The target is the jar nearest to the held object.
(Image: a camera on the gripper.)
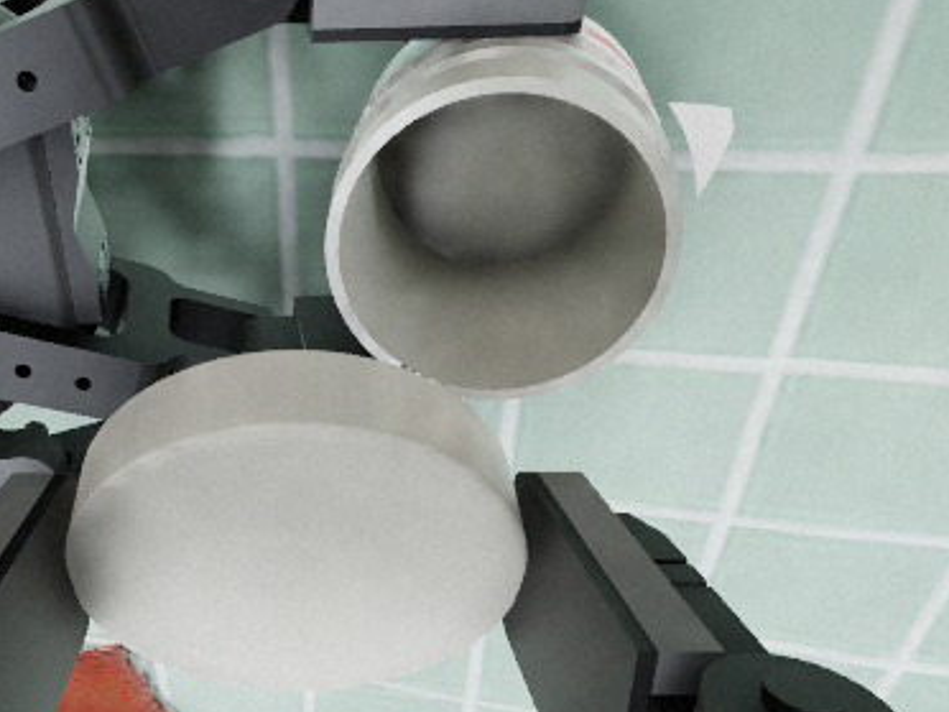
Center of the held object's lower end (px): (294, 509)
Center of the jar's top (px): (494, 257)
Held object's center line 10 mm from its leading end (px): (295, 576)
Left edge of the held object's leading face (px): (82, 501)
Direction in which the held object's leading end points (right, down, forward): [0.01, -0.73, 0.69]
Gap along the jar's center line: 30.5 mm
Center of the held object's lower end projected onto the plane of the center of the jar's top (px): (335, 378)
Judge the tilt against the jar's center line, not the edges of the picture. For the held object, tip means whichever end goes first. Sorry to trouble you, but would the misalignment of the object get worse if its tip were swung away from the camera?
No
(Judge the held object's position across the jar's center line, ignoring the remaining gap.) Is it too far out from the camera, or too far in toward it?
Too far out from the camera, 23.8 mm.
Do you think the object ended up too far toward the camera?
No
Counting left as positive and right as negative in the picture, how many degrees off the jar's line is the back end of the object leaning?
-12°
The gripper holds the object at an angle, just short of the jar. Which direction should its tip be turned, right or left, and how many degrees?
Right, 12 degrees
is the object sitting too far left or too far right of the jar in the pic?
too far left
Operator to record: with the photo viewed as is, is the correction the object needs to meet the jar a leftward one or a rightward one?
Rightward
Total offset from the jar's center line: 30.3 mm
